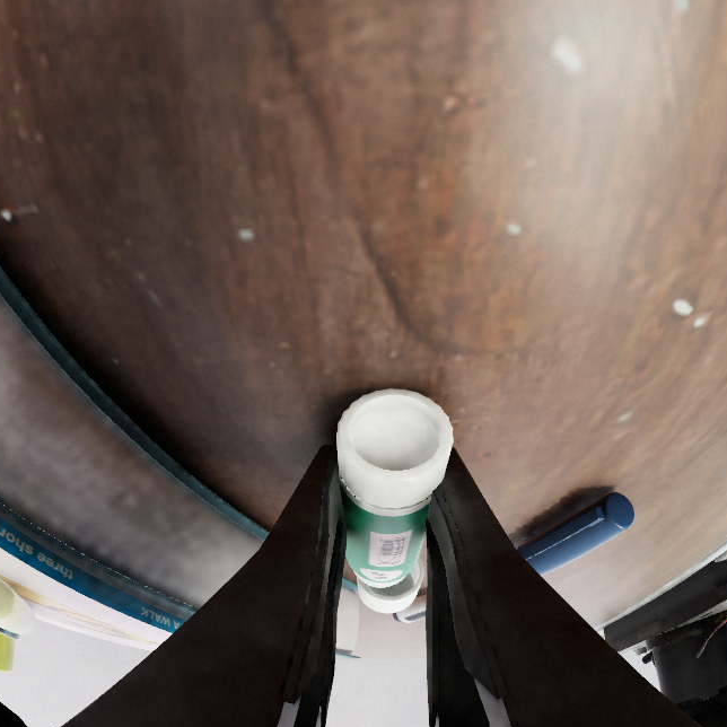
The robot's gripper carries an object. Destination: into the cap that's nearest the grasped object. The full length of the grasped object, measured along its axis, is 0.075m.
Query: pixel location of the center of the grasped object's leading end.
(380, 565)
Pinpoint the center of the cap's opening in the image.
(390, 570)
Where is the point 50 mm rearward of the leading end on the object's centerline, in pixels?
(388, 495)
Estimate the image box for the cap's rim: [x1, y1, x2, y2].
[361, 546, 419, 595]
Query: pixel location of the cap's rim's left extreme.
(361, 567)
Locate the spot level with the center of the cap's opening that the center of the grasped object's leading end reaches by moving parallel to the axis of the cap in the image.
(380, 569)
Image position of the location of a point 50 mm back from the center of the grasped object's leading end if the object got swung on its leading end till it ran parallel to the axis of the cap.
(387, 495)
